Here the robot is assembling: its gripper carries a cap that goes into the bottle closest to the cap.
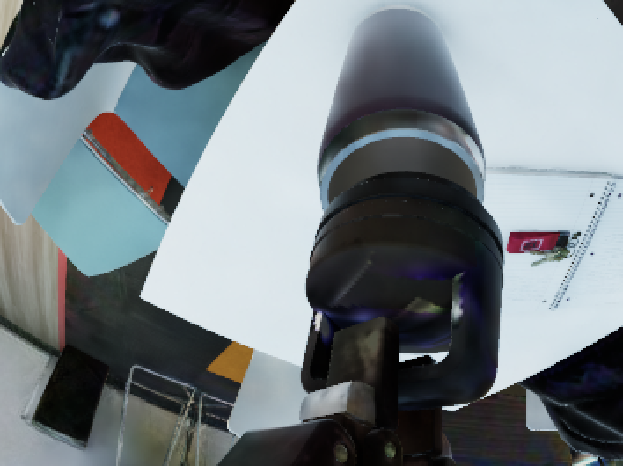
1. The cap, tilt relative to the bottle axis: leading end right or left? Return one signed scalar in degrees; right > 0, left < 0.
8
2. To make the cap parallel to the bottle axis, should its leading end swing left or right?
Left
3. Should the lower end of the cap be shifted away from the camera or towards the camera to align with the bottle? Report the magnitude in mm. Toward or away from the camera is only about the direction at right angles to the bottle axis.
Towards, 0.7 mm
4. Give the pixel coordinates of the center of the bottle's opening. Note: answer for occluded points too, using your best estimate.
(402, 200)
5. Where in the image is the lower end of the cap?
(411, 235)
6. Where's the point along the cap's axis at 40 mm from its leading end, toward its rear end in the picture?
(400, 315)
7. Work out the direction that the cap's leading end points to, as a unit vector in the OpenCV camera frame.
[0.11, -0.69, 0.72]
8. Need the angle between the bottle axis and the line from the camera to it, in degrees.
40°
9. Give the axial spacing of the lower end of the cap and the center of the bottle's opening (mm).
22.6 mm
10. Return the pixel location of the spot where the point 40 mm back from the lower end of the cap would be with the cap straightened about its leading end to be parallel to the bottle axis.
(416, 313)
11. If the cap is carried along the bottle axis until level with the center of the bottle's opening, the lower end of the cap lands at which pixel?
(409, 201)
